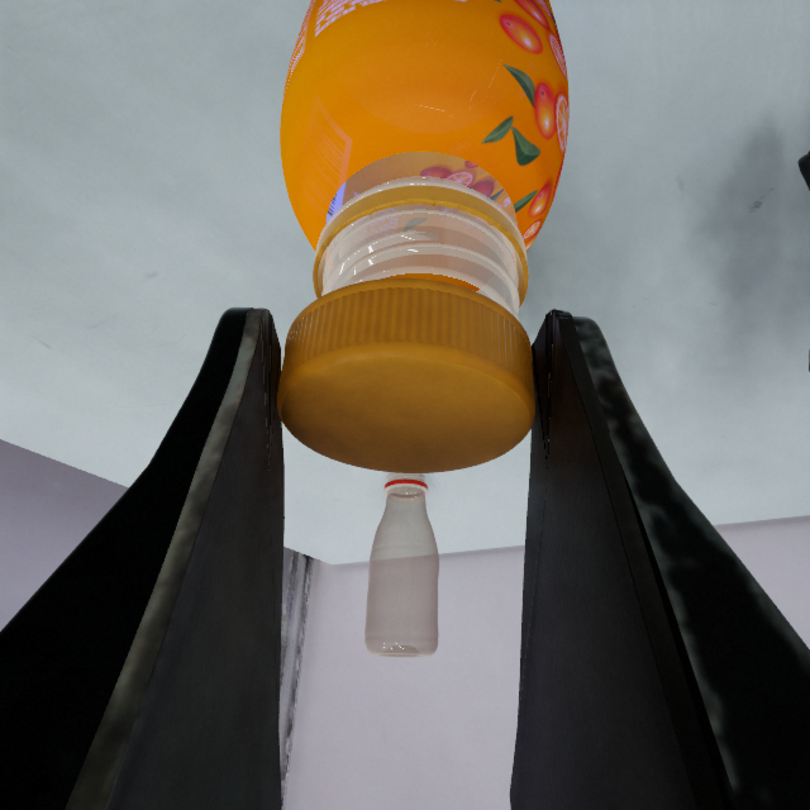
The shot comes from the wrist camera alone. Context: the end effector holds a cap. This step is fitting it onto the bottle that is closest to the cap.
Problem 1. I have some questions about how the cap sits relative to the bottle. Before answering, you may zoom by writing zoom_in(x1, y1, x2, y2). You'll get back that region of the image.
zoom_in(150, 90, 590, 530)
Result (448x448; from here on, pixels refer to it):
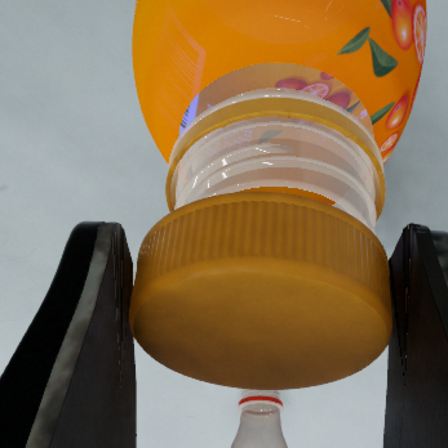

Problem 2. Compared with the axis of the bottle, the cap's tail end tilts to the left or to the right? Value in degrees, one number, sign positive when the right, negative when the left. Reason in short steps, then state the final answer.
Leading end at (262, 278)
10 mm back along its center line: (260, 333)
If it were straight, that would be at (261, 332)
The difference has a component of 1.2 px to the left
At about 6.59 px/mm, that's 1.2 / 6.59 = 0.2 mm
Its tail end leans asin(0.2 / 10) = 1° that way, so its leading end points to the right
Answer: -1

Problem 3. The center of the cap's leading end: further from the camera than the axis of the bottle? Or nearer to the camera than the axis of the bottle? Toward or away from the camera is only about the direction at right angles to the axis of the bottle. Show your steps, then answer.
Leading end at (262, 278), bottle at (274, 252)
Gap along the axis ≈ 7.1 mm
Pushed straight on, it lands at (263, 244)
Its miss has a component of 8.1 px nearer to the camera
Scale that way ≈ 3.7 px/mm
Offset = 8.1 / 3.7 = 2.2 mm
Answer: nearer

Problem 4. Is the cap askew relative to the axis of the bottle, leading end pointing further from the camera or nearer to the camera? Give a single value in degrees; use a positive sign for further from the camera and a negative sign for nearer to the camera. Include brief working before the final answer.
If it were straight, the cap would be seen about 55° from end-on
It's seen about 55° from end-on
Its tail end leans 55 - 55 = 0°
Answer: 0
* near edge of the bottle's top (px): (276, 179)
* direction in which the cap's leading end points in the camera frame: [0.04, -0.87, 0.50]
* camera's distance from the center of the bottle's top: 8.8 cm
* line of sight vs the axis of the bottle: 52 degrees
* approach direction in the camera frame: [0.02, -0.86, 0.51]
